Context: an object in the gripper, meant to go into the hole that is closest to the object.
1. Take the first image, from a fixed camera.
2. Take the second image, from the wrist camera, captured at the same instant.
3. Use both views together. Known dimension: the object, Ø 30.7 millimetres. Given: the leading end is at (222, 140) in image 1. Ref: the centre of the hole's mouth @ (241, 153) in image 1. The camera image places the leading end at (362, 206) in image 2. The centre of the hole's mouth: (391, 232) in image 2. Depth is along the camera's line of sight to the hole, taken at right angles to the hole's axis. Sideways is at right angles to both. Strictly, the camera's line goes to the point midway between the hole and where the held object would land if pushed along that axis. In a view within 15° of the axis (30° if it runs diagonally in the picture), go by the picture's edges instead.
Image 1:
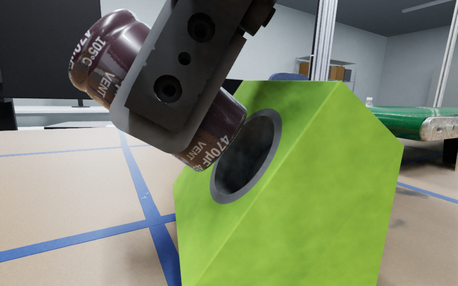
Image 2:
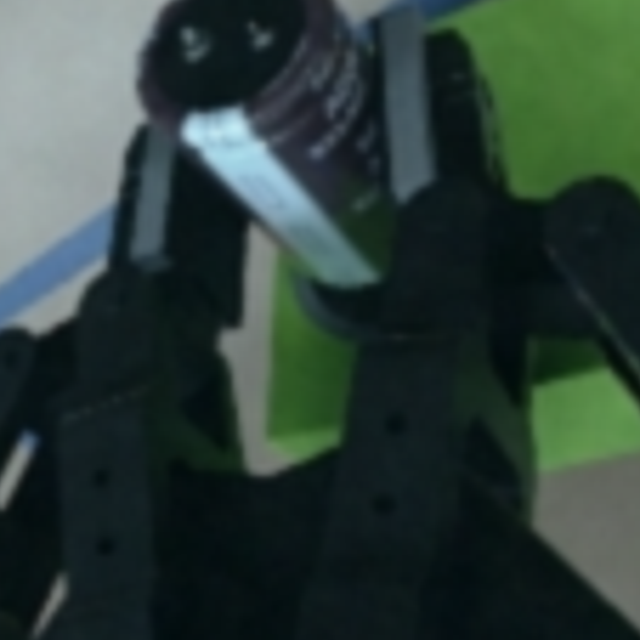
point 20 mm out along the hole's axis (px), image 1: (200, 126)
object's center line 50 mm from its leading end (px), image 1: (104, 49)
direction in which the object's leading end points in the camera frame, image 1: [0.77, 0.60, 0.24]
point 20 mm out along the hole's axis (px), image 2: (333, 175)
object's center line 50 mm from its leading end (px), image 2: (228, 39)
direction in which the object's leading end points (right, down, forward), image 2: [0.37, 0.51, 0.78]
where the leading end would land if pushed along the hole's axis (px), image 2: (390, 233)
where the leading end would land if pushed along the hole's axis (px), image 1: (241, 153)
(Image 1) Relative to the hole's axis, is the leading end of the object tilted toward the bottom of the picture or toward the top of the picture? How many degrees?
down, 5°
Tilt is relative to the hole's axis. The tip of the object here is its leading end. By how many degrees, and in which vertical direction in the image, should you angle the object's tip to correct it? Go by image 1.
5° up
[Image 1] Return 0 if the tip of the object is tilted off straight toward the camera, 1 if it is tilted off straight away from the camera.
0
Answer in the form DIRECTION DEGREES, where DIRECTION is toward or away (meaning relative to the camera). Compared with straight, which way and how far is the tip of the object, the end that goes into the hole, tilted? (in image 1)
toward 8
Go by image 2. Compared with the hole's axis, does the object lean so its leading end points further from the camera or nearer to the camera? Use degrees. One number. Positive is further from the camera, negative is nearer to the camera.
8
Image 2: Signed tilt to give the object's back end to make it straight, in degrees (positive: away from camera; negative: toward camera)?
+8°
